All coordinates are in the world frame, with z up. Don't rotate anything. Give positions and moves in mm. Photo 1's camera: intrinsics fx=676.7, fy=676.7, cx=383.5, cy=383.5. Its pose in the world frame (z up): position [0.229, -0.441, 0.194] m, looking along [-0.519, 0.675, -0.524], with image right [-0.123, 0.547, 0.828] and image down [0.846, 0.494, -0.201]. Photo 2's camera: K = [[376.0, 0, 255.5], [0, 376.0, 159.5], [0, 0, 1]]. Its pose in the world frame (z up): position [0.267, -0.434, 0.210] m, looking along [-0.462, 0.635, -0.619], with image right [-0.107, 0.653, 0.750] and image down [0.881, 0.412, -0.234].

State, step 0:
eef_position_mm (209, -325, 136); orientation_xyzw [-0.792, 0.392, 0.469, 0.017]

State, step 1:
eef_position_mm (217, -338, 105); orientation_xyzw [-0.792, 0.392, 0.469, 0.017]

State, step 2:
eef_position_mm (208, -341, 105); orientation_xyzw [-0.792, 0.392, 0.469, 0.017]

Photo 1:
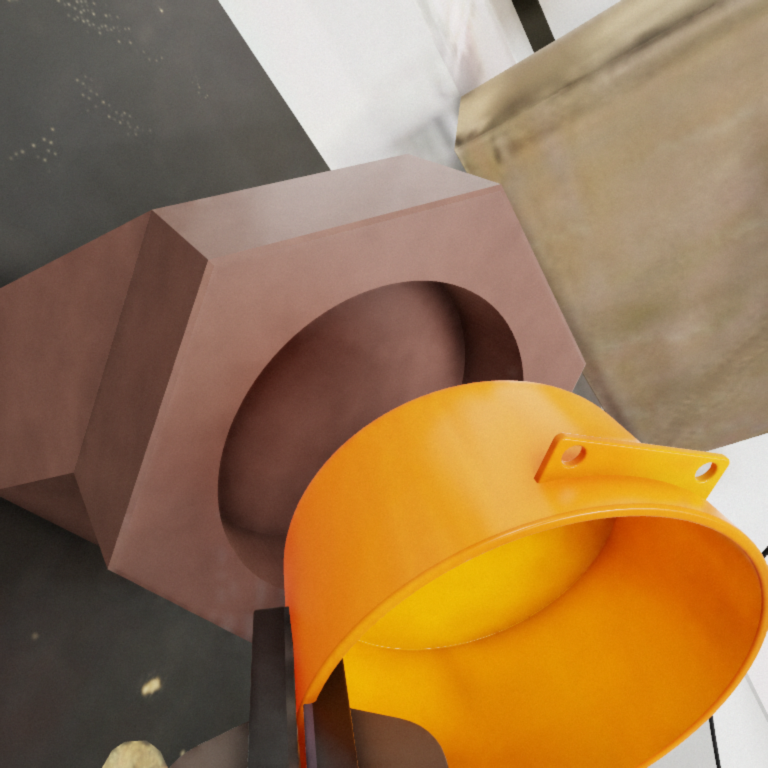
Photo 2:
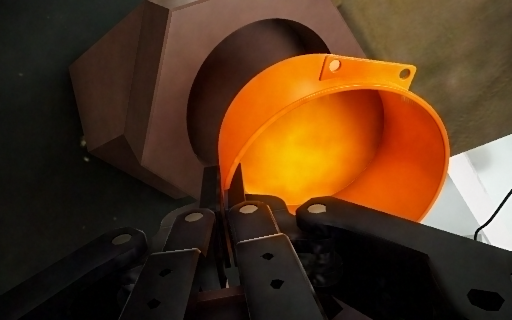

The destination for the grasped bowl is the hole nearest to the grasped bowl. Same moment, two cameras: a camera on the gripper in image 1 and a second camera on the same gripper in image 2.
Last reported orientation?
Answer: [-0.792, 0.392, 0.469, 0.017]
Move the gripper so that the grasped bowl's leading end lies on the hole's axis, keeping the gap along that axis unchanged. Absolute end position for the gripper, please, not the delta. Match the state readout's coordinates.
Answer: (207, -346, 106)
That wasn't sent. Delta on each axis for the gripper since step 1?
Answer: (-9, -3, 0)
